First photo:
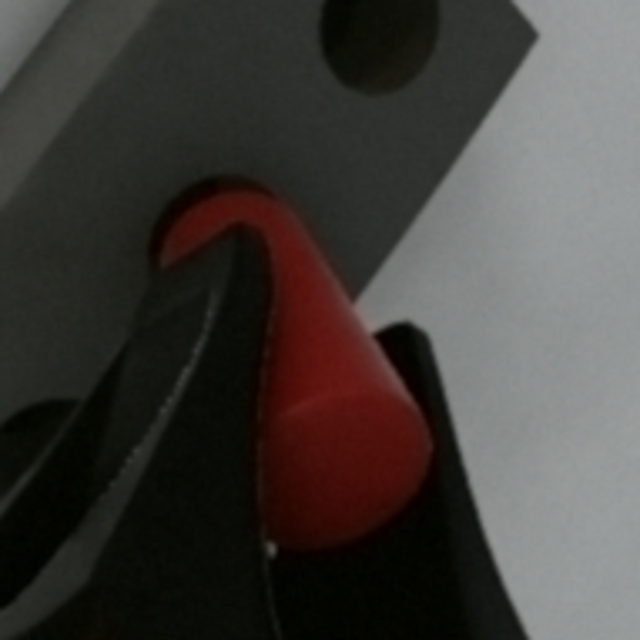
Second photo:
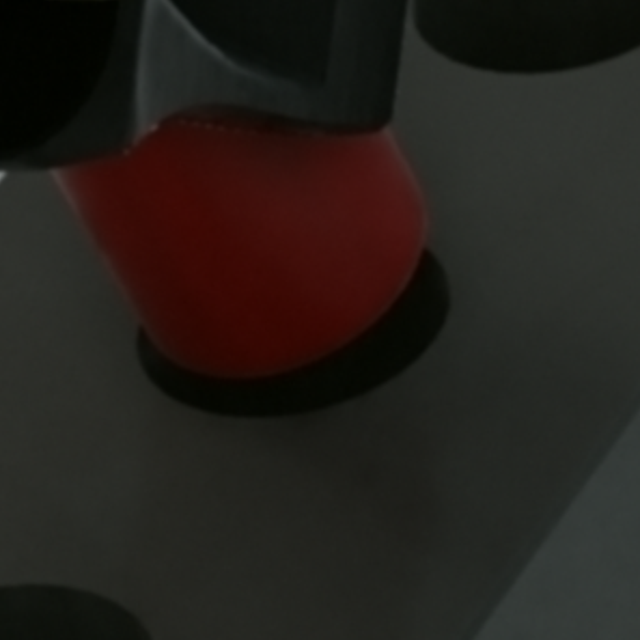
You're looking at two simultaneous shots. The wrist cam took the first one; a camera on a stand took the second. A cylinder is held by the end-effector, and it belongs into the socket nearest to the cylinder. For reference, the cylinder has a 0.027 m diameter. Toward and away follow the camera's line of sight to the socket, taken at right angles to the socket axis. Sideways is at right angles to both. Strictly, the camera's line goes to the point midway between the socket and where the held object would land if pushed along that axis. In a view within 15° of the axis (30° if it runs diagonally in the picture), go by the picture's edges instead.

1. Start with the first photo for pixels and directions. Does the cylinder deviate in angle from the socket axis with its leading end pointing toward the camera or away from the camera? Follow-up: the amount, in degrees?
5.3° away
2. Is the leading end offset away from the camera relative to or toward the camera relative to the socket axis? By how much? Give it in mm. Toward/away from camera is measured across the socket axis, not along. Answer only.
0 mm
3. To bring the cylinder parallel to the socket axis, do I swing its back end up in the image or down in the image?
Up
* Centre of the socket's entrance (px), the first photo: (218, 246)
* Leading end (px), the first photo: (233, 258)
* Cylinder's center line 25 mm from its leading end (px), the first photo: (266, 332)
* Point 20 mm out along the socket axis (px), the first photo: (267, 288)
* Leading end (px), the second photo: (287, 268)
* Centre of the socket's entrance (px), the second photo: (293, 317)
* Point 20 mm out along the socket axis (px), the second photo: (250, 135)
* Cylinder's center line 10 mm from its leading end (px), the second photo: (244, 191)
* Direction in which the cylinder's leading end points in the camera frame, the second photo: [0.35, 0.68, 0.65]
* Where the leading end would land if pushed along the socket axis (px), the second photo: (299, 317)
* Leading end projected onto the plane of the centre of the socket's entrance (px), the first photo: (221, 247)
